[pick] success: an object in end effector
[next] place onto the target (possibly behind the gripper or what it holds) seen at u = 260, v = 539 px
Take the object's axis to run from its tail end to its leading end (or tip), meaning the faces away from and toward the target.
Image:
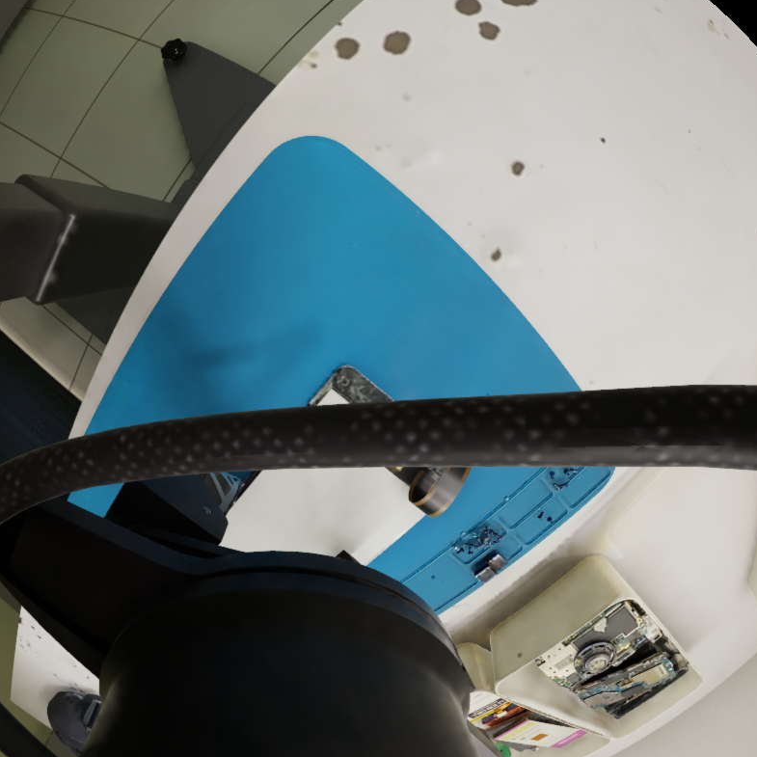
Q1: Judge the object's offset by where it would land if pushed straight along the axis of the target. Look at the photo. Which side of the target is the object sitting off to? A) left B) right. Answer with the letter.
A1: B
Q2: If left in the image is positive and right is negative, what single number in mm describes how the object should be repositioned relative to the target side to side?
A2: +21.9 mm
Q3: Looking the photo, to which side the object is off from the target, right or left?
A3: Right
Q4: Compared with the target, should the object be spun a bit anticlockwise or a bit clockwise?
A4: clockwise
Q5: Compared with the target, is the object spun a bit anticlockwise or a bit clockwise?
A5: anticlockwise
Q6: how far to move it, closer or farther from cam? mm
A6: farther, 22.5 mm
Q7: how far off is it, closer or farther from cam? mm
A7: closer, 22.5 mm
